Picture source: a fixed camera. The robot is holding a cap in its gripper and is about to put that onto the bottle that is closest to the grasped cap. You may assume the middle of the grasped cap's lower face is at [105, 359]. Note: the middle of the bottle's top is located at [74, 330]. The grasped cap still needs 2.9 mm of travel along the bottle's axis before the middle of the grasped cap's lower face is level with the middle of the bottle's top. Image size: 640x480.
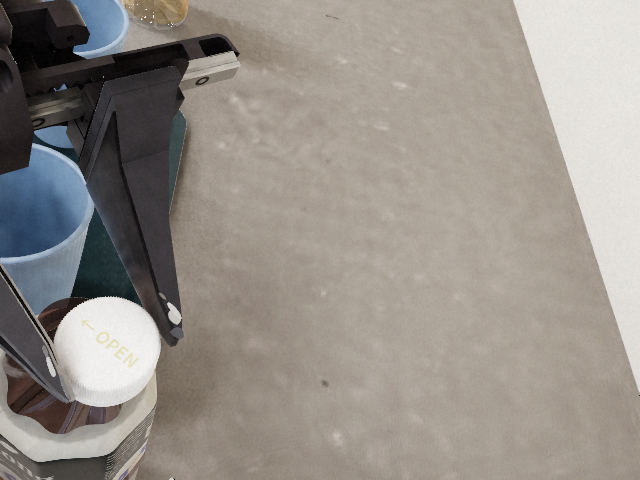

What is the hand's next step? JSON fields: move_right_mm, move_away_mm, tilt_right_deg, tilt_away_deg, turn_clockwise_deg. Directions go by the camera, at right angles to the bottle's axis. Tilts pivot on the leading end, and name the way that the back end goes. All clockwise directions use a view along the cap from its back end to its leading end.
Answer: {"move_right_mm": -9.7, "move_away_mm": 11.6, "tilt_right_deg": -2, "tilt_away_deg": 4, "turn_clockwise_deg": 0}

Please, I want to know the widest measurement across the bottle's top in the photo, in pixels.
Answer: 83 px

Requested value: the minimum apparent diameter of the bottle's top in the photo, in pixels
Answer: 69 px

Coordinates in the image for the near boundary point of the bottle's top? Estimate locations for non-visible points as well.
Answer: [72, 366]

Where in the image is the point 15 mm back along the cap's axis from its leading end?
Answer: [109, 341]

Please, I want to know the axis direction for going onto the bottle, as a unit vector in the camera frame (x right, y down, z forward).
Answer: [-0.30, 0.56, 0.77]

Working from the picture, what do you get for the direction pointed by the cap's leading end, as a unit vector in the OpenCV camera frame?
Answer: [-0.34, 0.50, 0.79]

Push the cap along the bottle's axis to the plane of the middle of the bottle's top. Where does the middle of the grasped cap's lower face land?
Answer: [105, 363]

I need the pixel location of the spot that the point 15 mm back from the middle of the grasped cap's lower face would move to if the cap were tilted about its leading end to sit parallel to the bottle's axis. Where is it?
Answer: [107, 338]
